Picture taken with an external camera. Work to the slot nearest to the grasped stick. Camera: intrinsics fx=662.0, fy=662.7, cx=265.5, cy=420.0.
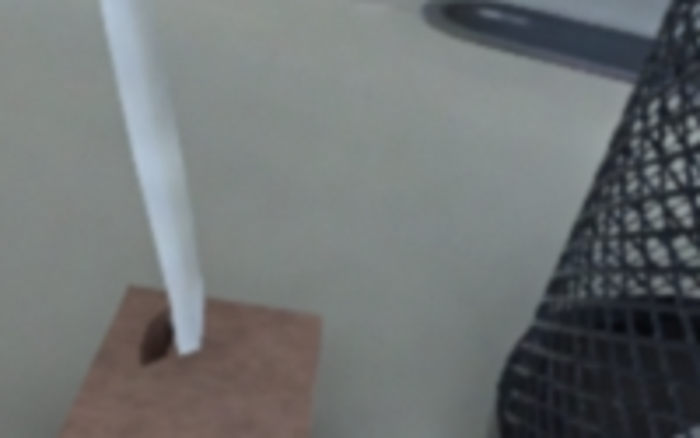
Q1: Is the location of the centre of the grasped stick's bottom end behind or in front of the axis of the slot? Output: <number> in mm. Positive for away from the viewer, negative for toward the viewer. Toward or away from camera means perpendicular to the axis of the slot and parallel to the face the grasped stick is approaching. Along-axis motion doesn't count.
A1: -2

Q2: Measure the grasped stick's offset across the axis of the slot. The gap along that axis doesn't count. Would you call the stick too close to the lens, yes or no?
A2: Yes

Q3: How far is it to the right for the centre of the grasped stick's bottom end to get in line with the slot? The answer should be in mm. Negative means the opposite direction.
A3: -4

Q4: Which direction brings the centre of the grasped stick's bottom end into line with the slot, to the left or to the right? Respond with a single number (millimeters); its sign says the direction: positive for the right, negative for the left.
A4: -4

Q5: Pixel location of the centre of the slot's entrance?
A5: [159, 336]

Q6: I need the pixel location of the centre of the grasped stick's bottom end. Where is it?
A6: [194, 330]

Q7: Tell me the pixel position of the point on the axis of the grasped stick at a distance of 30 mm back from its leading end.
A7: [138, 63]

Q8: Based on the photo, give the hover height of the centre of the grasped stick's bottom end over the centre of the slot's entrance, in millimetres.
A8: 2 mm

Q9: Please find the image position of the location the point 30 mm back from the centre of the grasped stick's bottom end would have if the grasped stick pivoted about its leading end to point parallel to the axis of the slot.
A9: [200, 59]

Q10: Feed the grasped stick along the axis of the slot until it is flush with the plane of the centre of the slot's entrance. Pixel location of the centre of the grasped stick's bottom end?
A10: [194, 346]

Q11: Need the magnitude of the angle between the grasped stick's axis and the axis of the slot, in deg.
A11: 10.3°
